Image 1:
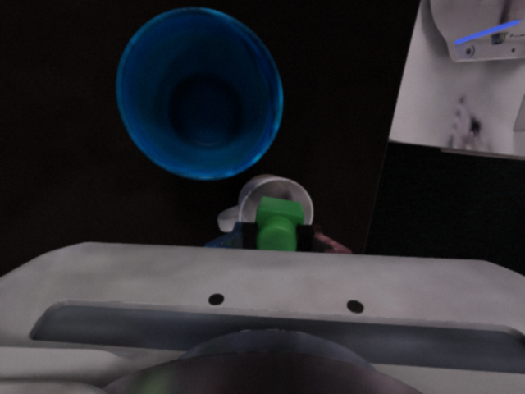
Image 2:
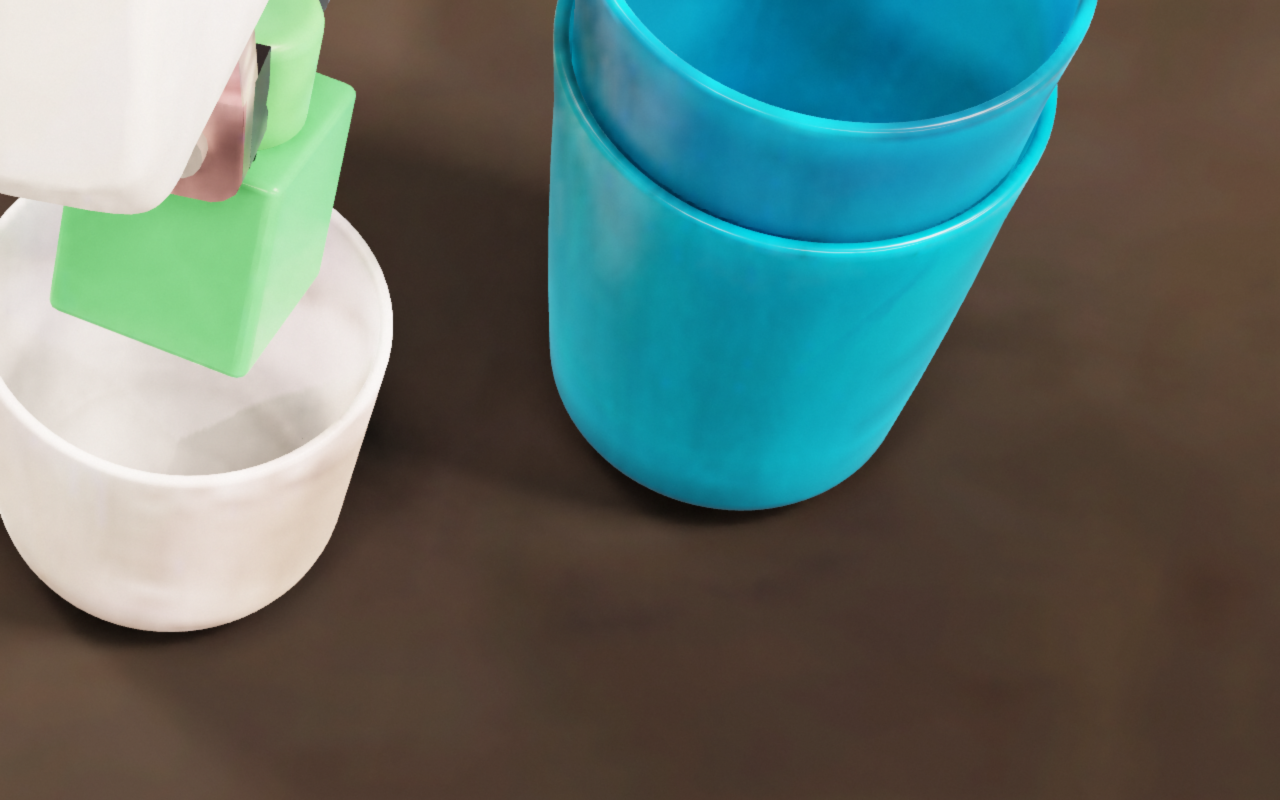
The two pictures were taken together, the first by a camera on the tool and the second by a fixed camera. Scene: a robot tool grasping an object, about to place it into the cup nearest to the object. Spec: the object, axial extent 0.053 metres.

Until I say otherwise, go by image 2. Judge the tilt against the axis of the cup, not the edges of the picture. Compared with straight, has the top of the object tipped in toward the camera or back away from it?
It has tipped 15 degrees back away from the camera.

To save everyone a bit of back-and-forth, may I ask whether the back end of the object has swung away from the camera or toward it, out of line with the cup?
Away
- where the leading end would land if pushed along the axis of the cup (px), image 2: (184, 311)
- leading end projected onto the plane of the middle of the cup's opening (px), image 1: (276, 215)
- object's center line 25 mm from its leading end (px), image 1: (277, 228)
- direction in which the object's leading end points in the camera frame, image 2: [-0.21, 0.76, 0.61]

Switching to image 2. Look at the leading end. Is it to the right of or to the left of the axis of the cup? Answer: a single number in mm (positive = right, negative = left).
+0.3
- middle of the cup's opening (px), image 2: (182, 310)
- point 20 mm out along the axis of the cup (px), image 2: (187, 228)
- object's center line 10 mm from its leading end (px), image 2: (195, 237)
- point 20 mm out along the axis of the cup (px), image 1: (283, 224)
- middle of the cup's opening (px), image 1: (276, 216)
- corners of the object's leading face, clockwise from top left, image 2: (131, 200), (322, 273), (242, 385), (43, 309)

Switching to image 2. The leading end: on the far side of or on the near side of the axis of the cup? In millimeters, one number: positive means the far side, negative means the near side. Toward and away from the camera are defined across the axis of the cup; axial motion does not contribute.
-0.2

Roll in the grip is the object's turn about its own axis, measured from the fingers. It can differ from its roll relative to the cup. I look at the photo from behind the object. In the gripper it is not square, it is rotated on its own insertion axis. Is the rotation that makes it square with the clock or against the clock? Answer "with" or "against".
against
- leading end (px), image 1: (278, 217)
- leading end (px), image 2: (185, 291)

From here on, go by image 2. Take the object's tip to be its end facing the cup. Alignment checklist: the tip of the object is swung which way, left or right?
left

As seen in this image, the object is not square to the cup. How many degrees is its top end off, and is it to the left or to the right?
5 degrees, to the right

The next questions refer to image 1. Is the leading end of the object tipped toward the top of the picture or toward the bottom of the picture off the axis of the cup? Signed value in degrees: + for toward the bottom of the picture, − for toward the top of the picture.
+1

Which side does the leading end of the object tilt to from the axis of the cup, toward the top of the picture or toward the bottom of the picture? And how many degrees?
1° down

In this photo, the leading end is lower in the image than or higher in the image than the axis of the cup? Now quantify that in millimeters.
0.4 mm higher
